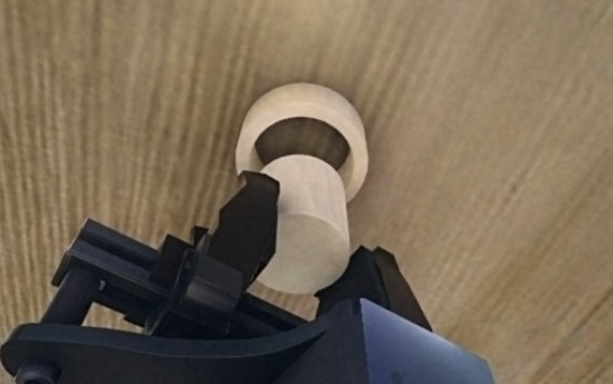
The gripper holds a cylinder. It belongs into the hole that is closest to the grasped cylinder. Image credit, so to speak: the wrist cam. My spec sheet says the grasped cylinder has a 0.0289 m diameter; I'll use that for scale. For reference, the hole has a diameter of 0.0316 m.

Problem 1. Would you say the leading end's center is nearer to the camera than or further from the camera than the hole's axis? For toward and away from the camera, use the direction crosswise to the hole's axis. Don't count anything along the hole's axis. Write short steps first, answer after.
Leading end at [298, 195], hole at [301, 165]
Gap along the axis ≈ 2.5 mm
Pushed straight in, it lands at [299, 190]
Its miss has a component of 25.0 px further from the camera
Scale that way ≈ 2.72 px/mm
Offset = 25.0 / 2.72 = 9.2 mm
Answer: further
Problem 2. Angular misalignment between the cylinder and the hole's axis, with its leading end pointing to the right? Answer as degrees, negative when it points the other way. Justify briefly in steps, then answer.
Leading end at [298, 195]
30 mm back along its center line: [296, 256]
If it were straight, that would be at [295, 257]
The difference has a component of 1.4 px to the right
At about 3.73 px/mm, that's 1.4 / 3.73 = 0.4 mm
Its tail end leans asin(0.4 / 30) = 1° that way, so its leading end points to the left
Answer: -1
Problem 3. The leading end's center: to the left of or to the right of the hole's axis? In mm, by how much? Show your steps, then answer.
Leading end at [298, 195], hole at [301, 165]
Gap along the axis ≈ 2.5 mm
Pushed straight in, it lands at [299, 190]
Its miss has a component of 1.1 px to the left
Scale that way ≈ 3.19 px/mm
Offset = 1.1 / 3.19 = 0.3 mm
Answer: 0.3 mm left
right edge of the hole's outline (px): [353, 168]
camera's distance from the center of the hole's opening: 15.5 cm
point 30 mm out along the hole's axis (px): [298, 224]
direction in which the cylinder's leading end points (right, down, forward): [0.01, -0.61, 0.79]
